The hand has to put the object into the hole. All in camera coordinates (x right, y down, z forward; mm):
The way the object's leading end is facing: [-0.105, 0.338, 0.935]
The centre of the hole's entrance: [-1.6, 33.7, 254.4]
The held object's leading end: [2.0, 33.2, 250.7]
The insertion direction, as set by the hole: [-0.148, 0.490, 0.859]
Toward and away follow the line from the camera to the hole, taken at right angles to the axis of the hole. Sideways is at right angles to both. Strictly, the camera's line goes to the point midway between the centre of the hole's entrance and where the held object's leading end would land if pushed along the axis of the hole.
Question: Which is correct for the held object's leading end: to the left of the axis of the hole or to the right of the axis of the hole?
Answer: Right
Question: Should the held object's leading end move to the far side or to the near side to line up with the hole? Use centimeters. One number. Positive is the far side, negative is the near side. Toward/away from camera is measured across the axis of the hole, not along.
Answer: +0.02
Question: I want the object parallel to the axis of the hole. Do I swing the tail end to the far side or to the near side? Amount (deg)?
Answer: 10° to the far side
